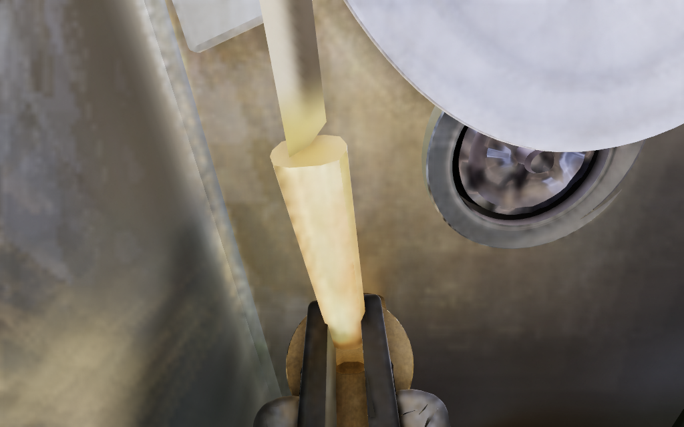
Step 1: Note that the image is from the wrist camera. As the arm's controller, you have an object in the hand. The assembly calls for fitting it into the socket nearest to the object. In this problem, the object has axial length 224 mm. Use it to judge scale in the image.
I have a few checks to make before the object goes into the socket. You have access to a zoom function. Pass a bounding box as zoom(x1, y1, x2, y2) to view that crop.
zoom(280, 210, 460, 390)
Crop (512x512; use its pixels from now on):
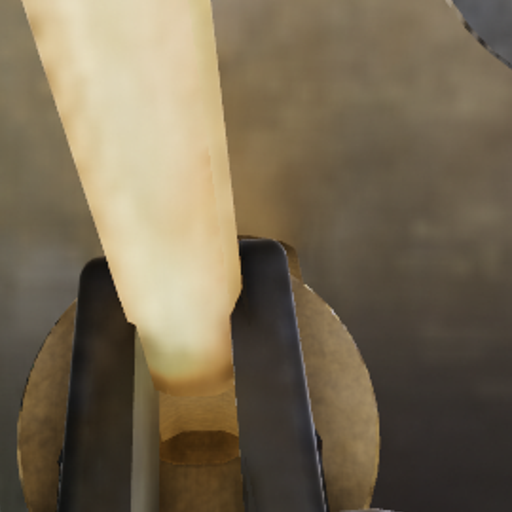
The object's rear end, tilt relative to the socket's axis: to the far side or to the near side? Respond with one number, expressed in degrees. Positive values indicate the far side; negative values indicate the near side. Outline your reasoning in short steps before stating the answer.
Leading end at [194, 353]
50 mm back along its center line: [148, 68]
If it were straight, that would be at [155, 75]
The difference has a component of 9.1 px to the far side
At about 9.82 px/mm, that's 9.1 / 9.82 = 0.9 mm
Its rear end leans asin(0.9 / 50) = 1° that way, so its leading end points to the near side
Answer: 1
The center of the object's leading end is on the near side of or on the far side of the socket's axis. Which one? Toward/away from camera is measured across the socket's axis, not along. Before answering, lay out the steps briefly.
Leading end at [194, 353], socket at [195, 408]
Gap along the axis ≈ 7.8 mm
Pushed straight in, it lands at [198, 379]
Its miss has a component of 28.8 px to the far side
Scale that way ≈ 8.36 px/mm
Offset = 28.8 / 8.36 = 3.4 mm
Answer: far side
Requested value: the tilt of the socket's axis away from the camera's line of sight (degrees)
20°
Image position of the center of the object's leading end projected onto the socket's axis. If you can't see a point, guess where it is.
[191, 383]
